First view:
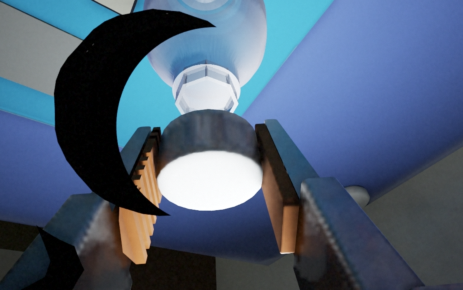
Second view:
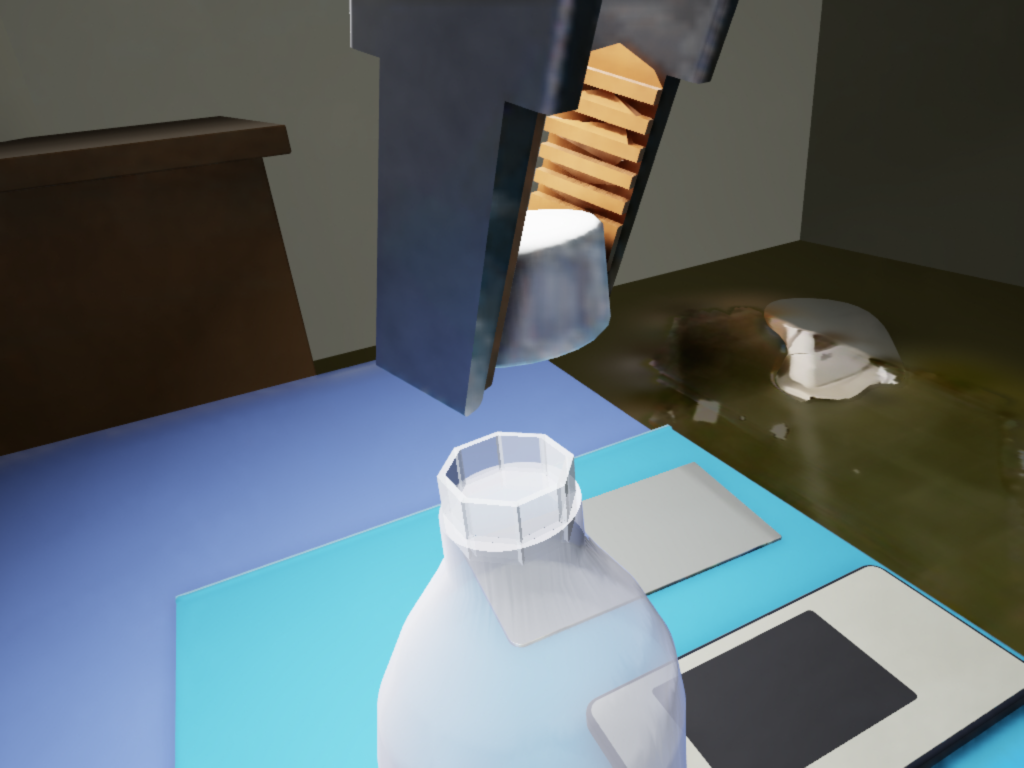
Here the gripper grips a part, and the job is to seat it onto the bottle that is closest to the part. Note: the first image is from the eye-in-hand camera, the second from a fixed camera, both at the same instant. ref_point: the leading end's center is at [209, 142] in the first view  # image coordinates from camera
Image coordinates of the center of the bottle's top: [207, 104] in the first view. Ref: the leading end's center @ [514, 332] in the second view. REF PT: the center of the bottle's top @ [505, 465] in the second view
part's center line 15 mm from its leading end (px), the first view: [210, 182]
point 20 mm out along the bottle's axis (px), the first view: [208, 140]
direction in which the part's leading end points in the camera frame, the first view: [-0.08, -0.75, 0.65]
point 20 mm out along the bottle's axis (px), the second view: [493, 362]
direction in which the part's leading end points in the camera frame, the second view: [0.14, 0.90, 0.40]
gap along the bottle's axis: 26 mm
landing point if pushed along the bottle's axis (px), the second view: [528, 473]
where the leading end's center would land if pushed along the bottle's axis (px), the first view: [208, 93]
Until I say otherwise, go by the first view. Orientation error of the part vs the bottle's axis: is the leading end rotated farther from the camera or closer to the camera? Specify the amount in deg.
closer, 2.8°
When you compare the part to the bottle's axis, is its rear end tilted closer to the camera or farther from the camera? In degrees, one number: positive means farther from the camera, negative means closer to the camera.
2.8
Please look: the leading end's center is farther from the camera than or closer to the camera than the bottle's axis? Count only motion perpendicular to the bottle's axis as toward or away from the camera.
closer
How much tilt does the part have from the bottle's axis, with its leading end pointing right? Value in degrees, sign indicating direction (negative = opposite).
-0.2
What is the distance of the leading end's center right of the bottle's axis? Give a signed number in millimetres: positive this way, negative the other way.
0
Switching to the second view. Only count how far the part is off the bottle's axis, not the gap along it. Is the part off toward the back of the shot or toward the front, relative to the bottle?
Toward the front
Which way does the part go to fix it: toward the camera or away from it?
Away from the camera, 4 mm.
